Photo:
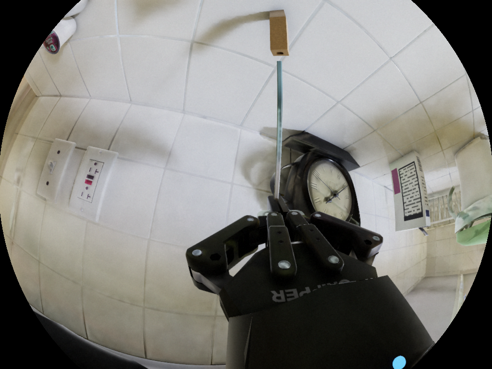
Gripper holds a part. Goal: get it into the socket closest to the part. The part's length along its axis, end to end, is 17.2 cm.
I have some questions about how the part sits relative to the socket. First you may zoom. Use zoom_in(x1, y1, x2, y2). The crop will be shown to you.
zoom_in(240, 30, 340, 130)
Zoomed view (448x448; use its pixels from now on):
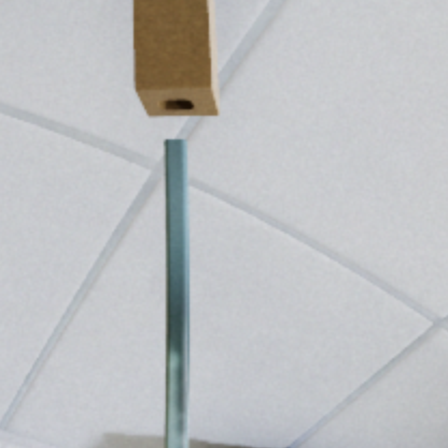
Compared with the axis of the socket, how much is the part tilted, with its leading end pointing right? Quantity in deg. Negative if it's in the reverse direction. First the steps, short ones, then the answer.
Leading end at x=175, y=141
50 mm back along its center line: x=177, y=386
If it were straight, that would be at x=173, y=385
The difference has a component of 3.3 px right
At about 5.34 px/mm, that's 3.3 / 5.34 = 0.6 mm
Its back end leans asin(0.6 / 50) = 1° that way, so its leading end points left
So: -1
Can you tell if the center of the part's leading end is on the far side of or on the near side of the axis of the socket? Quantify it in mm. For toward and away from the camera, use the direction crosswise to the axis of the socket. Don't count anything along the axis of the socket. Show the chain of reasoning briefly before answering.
Leading end at x=175, y=141, socket at x=175, y=105
Gap along the axis ≈ 9.4 mm
Pushed straight in, it lands at x=174, y=101
Its miss has a component of 3.9 px to the near side
Scale that way ≈ 2.05 px/mm
Offset = 3.9 / 2.05 = 1.9 mm
So: Near side, 1.9 mm
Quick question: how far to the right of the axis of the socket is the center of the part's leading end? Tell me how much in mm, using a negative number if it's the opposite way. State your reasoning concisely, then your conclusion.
Leading end at x=175, y=141, socket at x=175, y=105
Gap along the axis ≈ 9.4 mm
Pushed straight in, it lands at x=174, y=101
Its miss has a component of 0.9 px left
Scale that way ≈ 5.17 px/mm
Offset = 0.9 / 5.17 = 0.2 mm
So: -0.2
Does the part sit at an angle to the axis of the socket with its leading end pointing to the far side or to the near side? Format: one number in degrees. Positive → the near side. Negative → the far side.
1
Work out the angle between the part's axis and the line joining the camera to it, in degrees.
68°
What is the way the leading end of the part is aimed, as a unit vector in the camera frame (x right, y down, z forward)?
[0.00, -0.94, -0.33]
